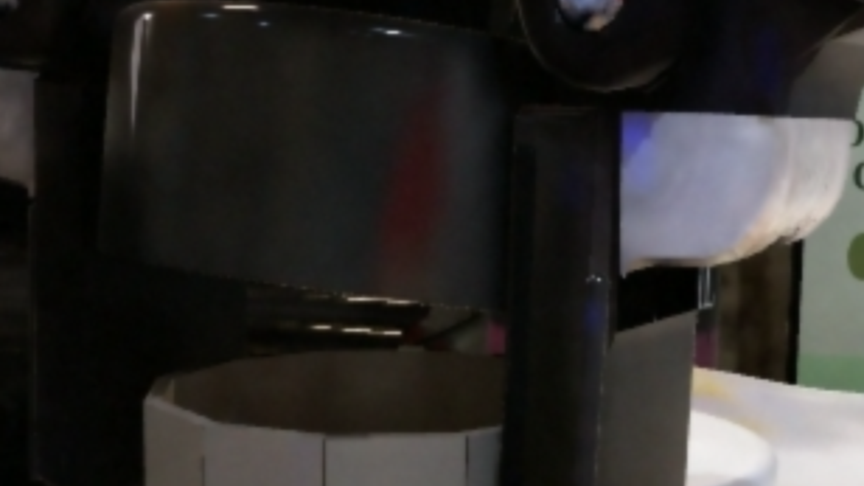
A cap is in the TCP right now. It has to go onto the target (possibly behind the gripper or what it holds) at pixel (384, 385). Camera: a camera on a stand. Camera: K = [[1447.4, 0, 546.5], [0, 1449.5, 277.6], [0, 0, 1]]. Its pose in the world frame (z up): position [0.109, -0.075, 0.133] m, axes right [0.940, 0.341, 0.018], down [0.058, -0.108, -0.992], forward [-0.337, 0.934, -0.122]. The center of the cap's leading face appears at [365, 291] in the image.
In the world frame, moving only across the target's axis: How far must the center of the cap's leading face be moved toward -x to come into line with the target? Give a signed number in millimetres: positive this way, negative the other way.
-2.7

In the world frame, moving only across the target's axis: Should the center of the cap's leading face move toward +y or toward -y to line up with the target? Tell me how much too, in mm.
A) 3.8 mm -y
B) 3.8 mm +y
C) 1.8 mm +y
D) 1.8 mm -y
D

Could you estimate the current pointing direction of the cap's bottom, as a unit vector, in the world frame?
[-0.04, -0.12, -0.99]

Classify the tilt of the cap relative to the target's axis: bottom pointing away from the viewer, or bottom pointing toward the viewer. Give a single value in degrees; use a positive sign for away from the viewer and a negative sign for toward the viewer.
-5

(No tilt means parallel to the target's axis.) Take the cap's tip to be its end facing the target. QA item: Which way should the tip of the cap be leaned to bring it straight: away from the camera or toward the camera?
The tip should be leaned 5° away from the camera.

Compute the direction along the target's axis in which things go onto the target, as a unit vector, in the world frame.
[0.00, 0.00, -1.00]

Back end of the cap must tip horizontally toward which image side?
Left

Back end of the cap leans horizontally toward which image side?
Right

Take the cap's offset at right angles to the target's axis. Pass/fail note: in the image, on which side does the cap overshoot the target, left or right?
Left

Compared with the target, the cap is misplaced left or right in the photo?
Left
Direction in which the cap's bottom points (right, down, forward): [-0.10, 1.00, 0.02]

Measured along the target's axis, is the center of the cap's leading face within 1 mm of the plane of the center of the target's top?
No
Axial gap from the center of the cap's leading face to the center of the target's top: 7.7 mm
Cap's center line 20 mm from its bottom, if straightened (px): [366, 55]
